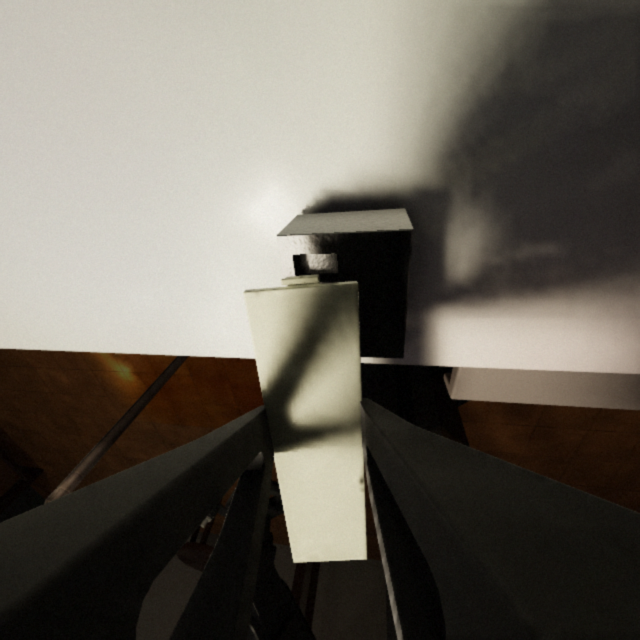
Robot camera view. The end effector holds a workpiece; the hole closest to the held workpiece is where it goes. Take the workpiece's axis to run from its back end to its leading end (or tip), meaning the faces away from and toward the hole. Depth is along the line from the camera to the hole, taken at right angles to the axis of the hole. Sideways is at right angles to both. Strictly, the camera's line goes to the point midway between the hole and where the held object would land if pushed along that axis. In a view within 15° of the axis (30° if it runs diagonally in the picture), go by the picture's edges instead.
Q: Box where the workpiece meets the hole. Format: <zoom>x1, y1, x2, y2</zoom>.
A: <zoom>250, 220, 370, 340</zoom>
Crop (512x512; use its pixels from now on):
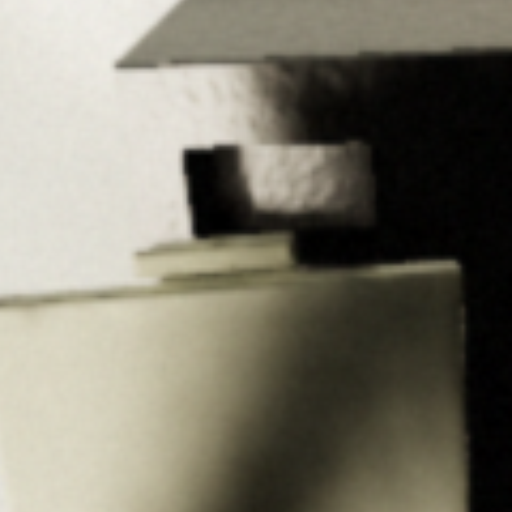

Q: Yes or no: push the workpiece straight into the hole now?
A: No. Tilt the workpiece's back end 3.9° left and 13.1° away from the camera, pivoting on its leading end. Then guide it straight in.

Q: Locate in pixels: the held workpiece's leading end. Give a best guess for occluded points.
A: (228, 257)

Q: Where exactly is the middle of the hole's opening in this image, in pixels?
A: (280, 207)

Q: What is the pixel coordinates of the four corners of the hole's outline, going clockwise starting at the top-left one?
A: (180, 148), (371, 142), (378, 264), (197, 267)

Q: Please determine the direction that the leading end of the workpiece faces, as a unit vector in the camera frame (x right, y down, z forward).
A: [0.00, -0.37, 0.93]

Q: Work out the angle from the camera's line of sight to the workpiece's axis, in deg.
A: 14.5

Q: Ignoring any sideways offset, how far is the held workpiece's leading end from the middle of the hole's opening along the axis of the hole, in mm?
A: 13 mm

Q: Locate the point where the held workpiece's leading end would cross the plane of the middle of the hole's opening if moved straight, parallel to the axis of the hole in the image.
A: (264, 186)
